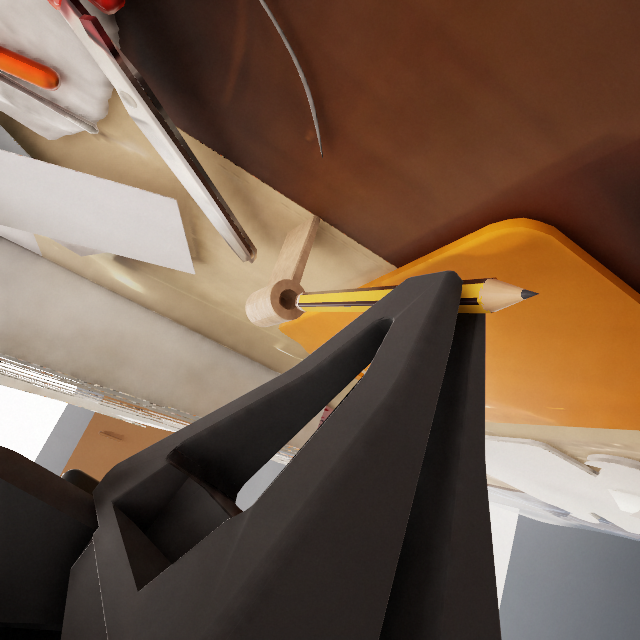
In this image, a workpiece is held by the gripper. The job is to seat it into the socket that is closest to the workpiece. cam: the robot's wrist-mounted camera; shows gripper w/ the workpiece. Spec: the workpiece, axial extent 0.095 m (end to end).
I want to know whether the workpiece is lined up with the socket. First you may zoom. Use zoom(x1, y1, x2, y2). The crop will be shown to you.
zoom(250, 250, 360, 360)
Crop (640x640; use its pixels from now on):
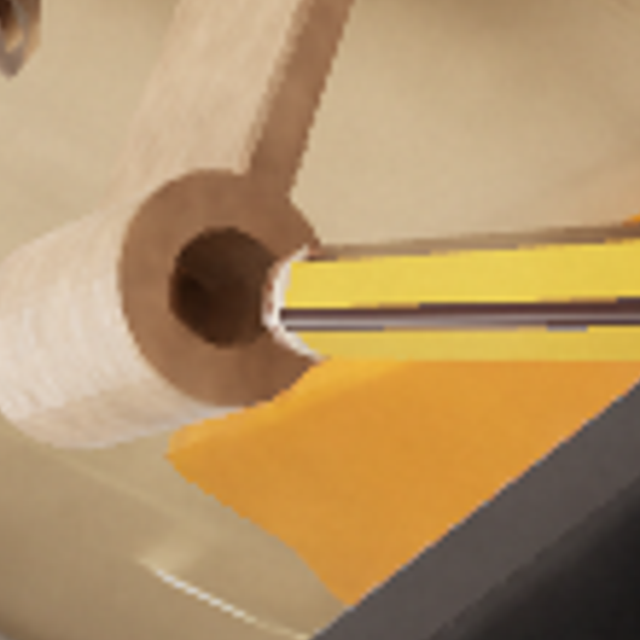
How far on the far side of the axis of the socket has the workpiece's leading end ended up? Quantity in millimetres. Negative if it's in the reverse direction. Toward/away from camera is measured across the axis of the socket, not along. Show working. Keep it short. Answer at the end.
Leading end at [303, 302], socket at [227, 287]
Gap along the axis ≈ 8.6 mm
Pushed straight in, it lands at [240, 323]
Its miss has a component of 0.6 px away from the camera
Scale that way ≈ 13.78 px/mm
Offset = 0.6 / 13.78 = 0.0 mm
Final answer: 0.0
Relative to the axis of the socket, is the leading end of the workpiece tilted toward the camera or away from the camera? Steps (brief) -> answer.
Leading end at [303, 302]
30 mm back along its center line: [551, 293]
If it were straight, that would be at [578, 211]
The difference has a component of 48.2 px toward the camera
At about 15.95 px/mm, that's 48.2 / 15.95 = 3.0 mm
Its tail end leans asin(3.0 / 30) = 6° that way, so its leading end points away from the camera
Final answer: Away
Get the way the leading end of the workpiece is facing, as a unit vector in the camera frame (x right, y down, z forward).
[-0.46, -0.02, 0.89]
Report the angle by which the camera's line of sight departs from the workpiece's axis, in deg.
25
